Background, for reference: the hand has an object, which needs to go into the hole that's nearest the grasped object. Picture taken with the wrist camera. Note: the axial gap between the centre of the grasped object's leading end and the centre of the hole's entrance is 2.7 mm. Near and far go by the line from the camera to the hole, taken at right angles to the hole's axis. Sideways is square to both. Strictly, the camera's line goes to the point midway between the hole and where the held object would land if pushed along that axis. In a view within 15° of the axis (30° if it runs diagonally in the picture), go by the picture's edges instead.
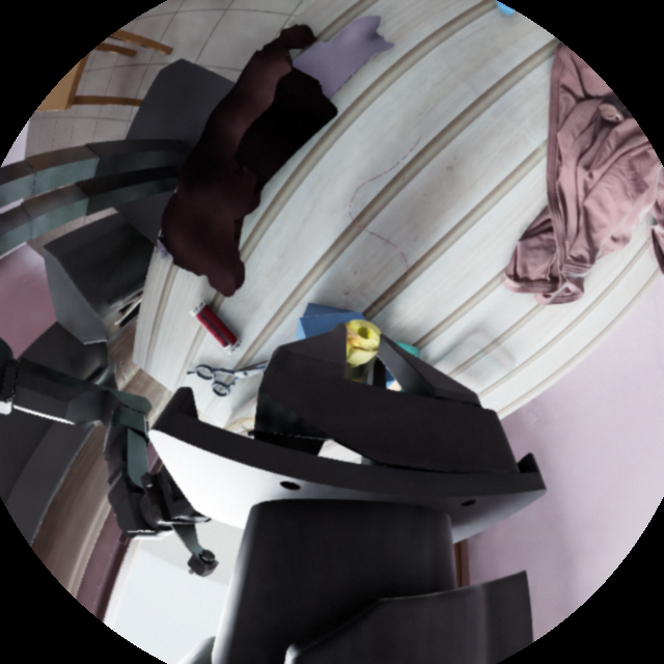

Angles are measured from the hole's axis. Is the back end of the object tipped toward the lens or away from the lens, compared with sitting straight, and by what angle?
Away from the lens, 5°

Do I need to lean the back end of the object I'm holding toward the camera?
Yes.
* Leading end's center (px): (350, 358)
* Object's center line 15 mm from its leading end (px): (359, 342)
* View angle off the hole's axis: 37 degrees
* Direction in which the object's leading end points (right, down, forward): [-0.29, 0.66, 0.70]
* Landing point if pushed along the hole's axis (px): (348, 360)
